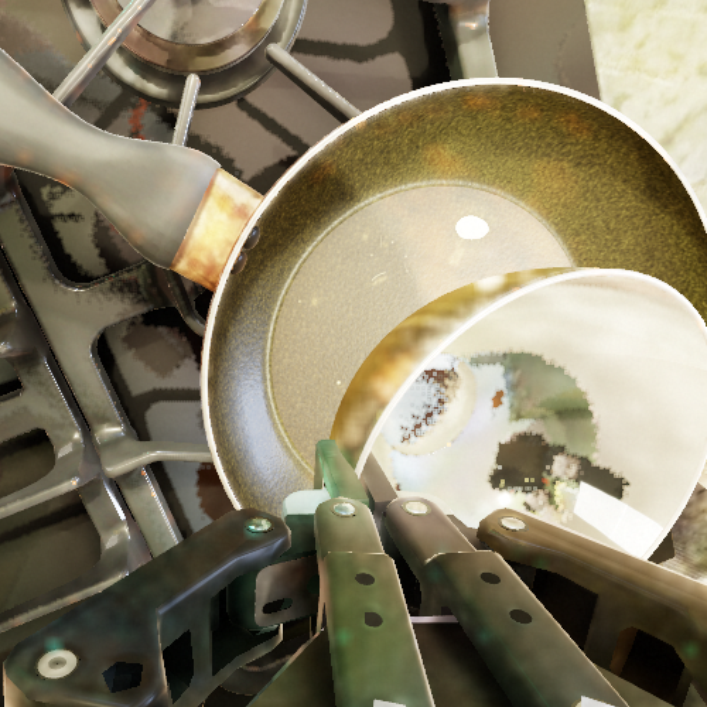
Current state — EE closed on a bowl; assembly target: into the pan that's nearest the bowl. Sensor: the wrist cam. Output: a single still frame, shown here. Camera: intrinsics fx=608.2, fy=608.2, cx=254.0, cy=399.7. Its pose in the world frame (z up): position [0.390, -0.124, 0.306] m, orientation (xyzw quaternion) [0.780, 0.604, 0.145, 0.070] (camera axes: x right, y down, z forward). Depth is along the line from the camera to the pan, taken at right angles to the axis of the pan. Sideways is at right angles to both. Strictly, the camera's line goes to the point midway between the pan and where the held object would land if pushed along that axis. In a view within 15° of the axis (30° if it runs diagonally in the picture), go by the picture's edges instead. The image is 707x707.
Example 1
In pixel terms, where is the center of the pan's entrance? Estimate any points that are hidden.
(472, 378)
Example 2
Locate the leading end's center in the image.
(428, 406)
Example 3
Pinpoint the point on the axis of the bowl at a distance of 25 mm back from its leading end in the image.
(469, 436)
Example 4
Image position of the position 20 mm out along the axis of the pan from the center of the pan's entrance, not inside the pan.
(500, 392)
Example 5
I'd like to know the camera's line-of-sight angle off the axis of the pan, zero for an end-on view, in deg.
31
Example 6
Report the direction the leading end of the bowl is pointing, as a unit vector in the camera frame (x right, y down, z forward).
[-0.30, -0.39, 0.87]
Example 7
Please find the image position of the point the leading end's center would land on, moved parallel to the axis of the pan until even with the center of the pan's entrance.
(422, 402)
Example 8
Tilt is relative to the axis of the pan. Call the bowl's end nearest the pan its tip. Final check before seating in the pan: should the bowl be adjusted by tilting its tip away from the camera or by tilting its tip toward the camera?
It should be adjusted by tilting its tip 12° away from the camera.
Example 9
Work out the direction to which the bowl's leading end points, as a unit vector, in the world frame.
[-0.15, -0.13, -0.98]
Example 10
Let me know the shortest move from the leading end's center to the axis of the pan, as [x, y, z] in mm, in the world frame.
[-3.9, 20.2, 0.0]
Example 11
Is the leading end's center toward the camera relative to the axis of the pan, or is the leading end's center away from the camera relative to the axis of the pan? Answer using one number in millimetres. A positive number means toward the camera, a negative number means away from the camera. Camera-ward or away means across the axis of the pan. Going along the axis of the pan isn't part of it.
+11.7
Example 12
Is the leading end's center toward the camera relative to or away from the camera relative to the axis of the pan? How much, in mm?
11.7 mm toward
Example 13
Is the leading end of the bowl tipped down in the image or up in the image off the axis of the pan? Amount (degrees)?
1° up
